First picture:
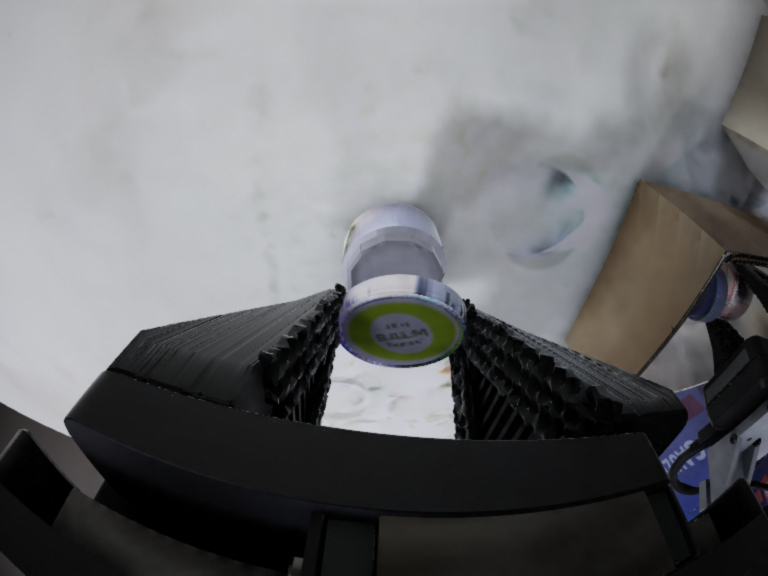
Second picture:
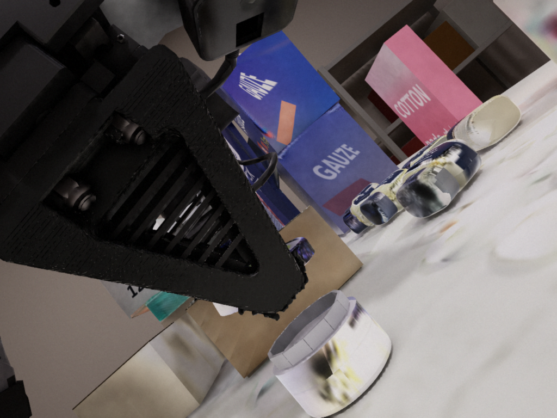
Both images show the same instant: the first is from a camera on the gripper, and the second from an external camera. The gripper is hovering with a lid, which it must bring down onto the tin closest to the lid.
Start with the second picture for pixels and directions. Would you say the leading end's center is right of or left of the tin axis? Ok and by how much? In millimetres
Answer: 0.2 mm left
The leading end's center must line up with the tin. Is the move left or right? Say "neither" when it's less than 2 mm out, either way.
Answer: neither
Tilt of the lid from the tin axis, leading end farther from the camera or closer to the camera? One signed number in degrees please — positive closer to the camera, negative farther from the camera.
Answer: -6.3
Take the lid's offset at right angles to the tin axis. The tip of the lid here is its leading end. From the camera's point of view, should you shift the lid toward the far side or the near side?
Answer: The near side
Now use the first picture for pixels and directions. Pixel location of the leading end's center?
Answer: (401, 319)
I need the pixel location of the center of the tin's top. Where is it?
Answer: (395, 281)
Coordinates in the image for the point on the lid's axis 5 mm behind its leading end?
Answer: (400, 332)
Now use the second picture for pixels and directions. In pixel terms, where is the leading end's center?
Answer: (267, 281)
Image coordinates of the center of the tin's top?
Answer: (303, 322)
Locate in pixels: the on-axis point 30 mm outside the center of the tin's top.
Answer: (249, 260)
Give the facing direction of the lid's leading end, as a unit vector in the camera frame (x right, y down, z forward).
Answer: [0.55, 0.83, 0.02]
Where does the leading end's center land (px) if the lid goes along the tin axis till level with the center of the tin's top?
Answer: (302, 322)
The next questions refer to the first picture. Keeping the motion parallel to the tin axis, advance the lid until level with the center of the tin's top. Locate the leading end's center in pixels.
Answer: (396, 280)
